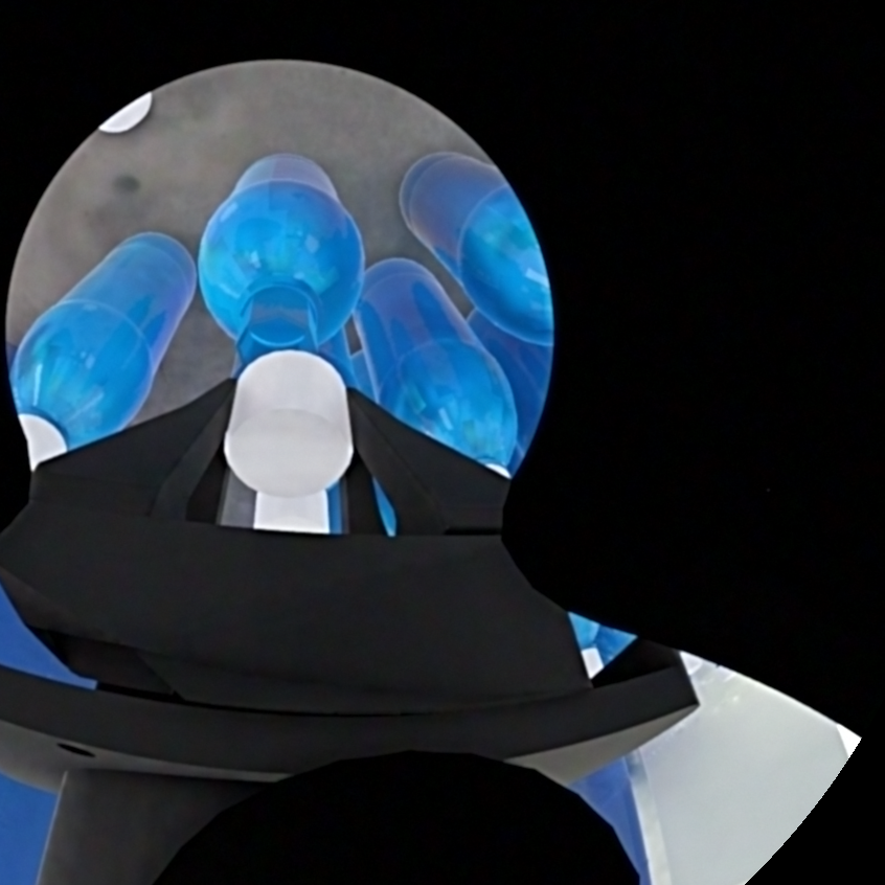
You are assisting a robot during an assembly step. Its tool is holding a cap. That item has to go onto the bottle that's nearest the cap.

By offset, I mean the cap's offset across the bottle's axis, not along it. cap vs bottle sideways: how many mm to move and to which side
4.5 mm, left
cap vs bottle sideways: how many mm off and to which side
4.5 mm, right
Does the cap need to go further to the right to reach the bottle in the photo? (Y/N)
N
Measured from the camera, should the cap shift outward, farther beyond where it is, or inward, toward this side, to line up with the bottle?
Inward
